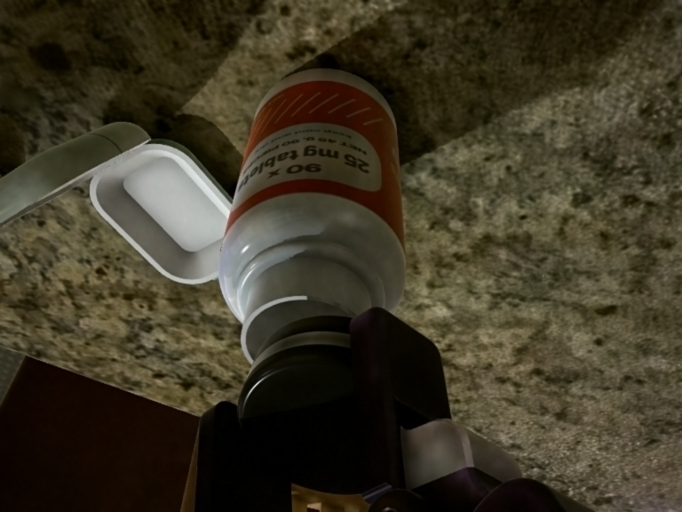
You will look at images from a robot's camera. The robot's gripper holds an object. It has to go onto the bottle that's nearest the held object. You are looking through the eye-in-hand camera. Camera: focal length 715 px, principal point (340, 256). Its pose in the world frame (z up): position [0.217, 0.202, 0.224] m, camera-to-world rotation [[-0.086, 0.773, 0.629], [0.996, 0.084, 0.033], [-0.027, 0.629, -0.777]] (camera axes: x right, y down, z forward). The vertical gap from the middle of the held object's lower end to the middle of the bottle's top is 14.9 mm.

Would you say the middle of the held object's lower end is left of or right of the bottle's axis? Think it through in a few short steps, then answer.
Leading end at (340, 386), bottle at (306, 344)
Gap along the axis ≈ 14.9 mm
Pushed straight on, it lands at (342, 338)
Its miss has a component of 35.5 px right
Scale that way ≈ 4.16 px/mm
Offset = 35.5 / 4.16 = 8.5 mm
Answer: right

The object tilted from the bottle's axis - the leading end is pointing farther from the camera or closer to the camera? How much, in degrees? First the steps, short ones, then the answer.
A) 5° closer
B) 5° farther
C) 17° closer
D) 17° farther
If it were straight, the object would be seen about 49° from end-on
It's seen about 44° from end-on
Its tail end leans 49 - 44 = 5° closer to the camera, so its leading end points farther from the camera
Answer: B

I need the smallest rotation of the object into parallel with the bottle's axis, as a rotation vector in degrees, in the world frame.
[-9, 6, 0]

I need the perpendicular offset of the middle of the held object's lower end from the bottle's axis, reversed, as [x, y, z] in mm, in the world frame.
[3.2, -8.4, 0.0]

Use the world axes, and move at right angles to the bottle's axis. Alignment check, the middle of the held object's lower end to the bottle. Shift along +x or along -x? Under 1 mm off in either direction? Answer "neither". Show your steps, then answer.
Move right ≈ -8.5 mm, along [-0.03, 1.00, 0.00]
Move farther from the camera ≈ 3.0 mm, along [1.00, 0.03, 0.00]
x: -8.5 × -0.03 + 3.0 × 1.0 = 3.3 mm
Answer: +x

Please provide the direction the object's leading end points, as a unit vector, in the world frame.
[0.10, 0.15, -0.98]
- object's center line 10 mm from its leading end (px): (332, 418)
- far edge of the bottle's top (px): (304, 388)
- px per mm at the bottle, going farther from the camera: 2.9
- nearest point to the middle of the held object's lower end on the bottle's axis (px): (302, 392)
